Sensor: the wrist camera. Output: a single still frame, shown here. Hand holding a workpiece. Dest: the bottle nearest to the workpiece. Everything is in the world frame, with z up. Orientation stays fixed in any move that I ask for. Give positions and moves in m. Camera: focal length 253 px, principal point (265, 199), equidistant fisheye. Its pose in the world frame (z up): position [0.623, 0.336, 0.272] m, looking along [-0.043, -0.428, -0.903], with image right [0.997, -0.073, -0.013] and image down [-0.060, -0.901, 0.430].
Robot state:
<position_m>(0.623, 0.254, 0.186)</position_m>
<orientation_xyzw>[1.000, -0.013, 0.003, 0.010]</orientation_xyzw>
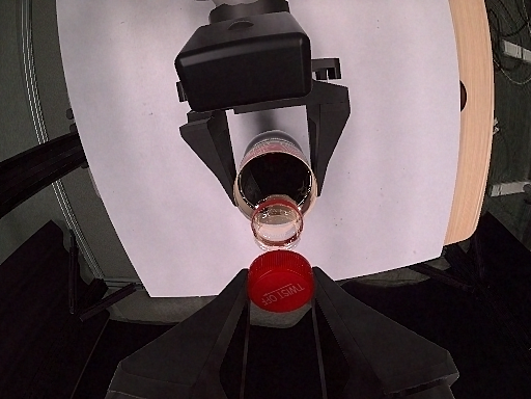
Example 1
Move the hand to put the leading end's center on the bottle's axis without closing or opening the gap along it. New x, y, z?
(0.623, 0.258, 0.186)
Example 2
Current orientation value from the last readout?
[1.000, -0.013, 0.003, 0.010]
